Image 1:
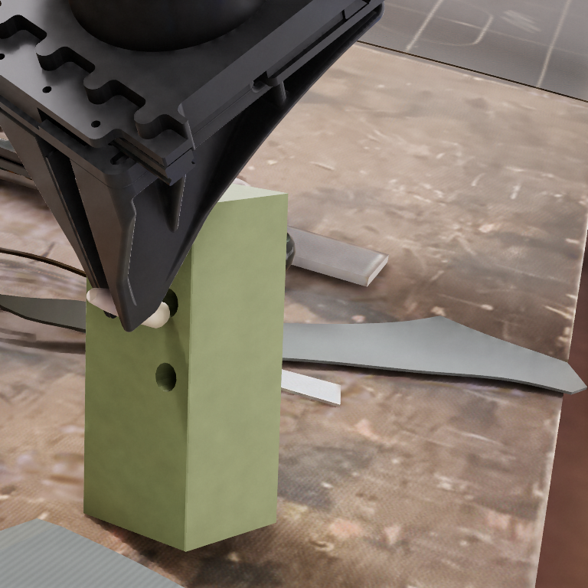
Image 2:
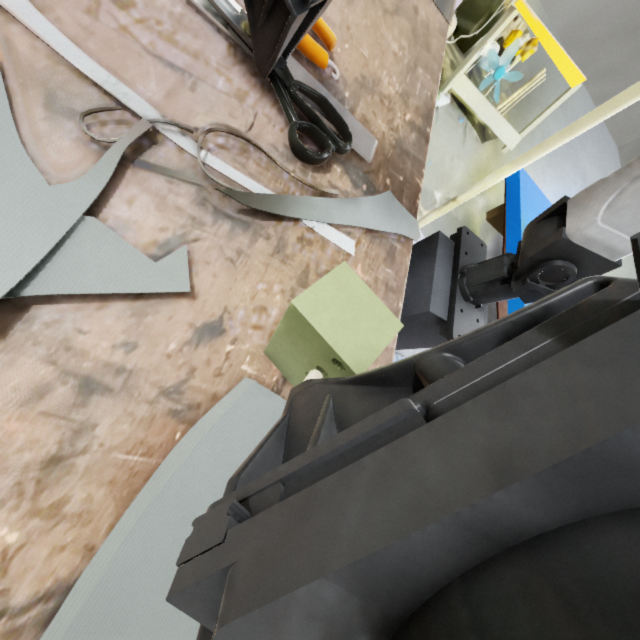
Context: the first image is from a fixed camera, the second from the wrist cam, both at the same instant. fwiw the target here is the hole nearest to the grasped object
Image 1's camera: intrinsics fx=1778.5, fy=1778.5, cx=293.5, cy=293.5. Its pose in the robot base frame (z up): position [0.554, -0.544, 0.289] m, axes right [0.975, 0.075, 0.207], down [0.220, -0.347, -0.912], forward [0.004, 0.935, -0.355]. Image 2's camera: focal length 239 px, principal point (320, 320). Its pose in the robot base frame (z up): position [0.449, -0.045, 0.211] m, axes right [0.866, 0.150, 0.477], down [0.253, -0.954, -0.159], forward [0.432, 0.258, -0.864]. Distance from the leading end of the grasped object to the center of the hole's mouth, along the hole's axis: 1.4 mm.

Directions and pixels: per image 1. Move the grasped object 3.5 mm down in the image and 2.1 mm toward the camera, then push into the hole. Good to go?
No. That move goes the wrong way. Tilt the grasped object's tail end 17° down in the image and 13° away from the camera, pivoting on its leading end. Move the grasped object 3.5 mm up in the image and 2.1 mm toward the camera. Then push it straight in.
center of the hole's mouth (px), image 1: (167, 303)
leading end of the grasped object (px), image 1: (161, 315)
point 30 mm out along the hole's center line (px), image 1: (93, 316)
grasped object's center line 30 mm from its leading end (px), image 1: (101, 297)
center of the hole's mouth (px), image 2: (322, 371)
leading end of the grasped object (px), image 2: (317, 373)
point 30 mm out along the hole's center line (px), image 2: (284, 410)
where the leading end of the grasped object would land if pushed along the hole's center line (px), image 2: (318, 371)
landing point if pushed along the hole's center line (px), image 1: (165, 315)
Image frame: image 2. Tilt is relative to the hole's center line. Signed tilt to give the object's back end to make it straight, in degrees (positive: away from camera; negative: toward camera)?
+19°
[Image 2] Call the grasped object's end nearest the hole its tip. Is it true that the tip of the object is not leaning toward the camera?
Yes
